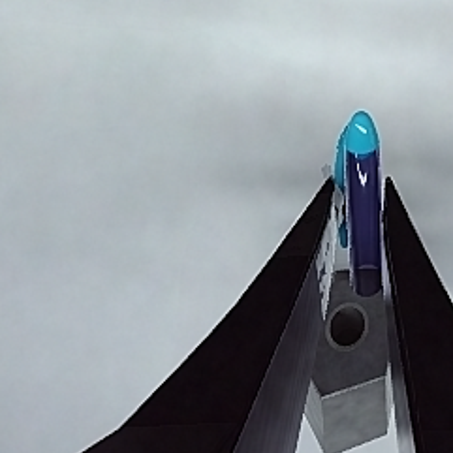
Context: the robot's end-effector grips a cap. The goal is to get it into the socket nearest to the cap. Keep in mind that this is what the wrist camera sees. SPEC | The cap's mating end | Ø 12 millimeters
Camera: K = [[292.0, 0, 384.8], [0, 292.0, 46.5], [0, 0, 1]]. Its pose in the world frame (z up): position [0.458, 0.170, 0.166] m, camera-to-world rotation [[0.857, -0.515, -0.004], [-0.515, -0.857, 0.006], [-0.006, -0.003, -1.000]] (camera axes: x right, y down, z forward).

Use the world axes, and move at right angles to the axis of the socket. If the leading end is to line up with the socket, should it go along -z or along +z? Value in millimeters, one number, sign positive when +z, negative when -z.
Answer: 0.8
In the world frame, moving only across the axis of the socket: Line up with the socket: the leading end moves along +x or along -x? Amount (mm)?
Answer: -x, 6.9 mm
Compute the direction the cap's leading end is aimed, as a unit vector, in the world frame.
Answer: [-0.49, -0.83, -0.28]
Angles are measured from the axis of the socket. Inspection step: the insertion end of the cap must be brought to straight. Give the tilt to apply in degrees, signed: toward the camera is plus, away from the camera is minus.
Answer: 4°
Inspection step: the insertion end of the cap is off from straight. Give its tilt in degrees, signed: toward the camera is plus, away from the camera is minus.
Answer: -4°
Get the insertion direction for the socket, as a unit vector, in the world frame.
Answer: [-0.49, -0.84, -0.21]
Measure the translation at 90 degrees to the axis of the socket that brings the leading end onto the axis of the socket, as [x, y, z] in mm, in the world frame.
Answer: [-6.9, 3.8, 0.8]
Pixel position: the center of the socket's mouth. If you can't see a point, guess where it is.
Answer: [347, 325]
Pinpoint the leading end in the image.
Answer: [367, 279]
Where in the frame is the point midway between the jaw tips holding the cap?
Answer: [360, 189]
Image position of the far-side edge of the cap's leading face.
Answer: [366, 262]
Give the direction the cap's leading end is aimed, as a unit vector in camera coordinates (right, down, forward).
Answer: [0.01, 0.96, 0.28]
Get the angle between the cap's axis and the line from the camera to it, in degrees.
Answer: 35 deg
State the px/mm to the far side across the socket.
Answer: 3.0
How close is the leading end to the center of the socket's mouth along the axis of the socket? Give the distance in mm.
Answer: 20.0 mm
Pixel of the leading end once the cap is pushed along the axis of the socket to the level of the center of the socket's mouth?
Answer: [368, 322]
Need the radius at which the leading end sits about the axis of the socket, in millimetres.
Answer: 7.9 mm
